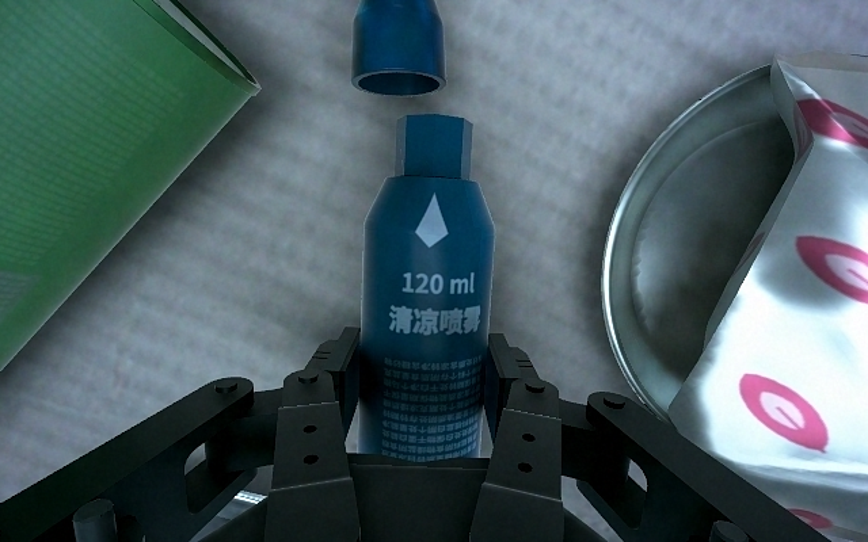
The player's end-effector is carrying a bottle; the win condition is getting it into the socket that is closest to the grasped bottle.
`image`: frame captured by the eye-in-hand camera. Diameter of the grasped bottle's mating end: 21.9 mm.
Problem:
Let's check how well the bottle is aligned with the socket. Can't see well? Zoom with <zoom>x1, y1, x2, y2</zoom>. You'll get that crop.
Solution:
<zoom>150, 50, 540, 440</zoom>
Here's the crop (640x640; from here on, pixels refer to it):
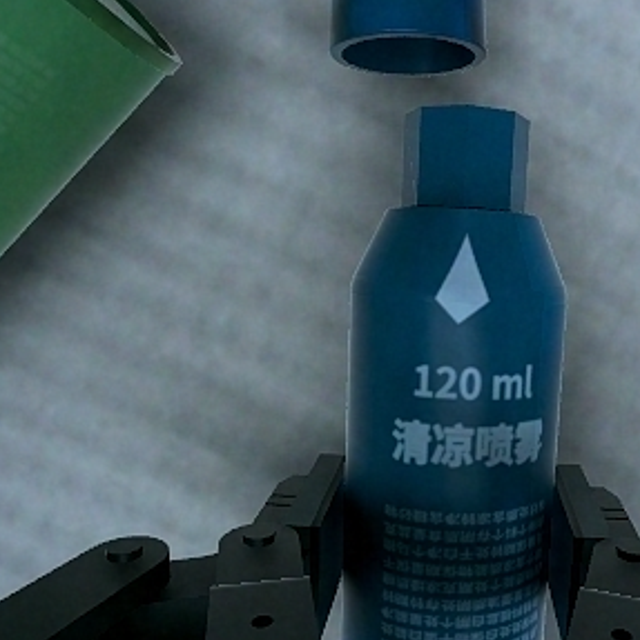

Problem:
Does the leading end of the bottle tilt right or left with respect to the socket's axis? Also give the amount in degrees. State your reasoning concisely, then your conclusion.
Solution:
Leading end at [467, 117]
50 mm back along its center line: [454, 377]
If it were straight, that would be at [468, 378]
The difference has a component of 13.4 px left
At about 5.03 px/mm, that's 13.4 / 5.03 = 2.7 mm
Its tail end leans asin(2.7 / 50) = 3° that way, so its leading end points right
Answer: Right, 3 deg

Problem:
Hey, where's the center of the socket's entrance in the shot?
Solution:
[408, 57]

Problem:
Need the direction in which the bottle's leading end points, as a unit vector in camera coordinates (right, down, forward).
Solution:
[0.05, -0.99, -0.14]

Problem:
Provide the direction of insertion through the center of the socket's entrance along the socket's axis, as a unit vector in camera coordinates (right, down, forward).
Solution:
[0.00, -0.99, -0.14]

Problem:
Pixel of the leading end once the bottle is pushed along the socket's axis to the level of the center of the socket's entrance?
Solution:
[467, 57]
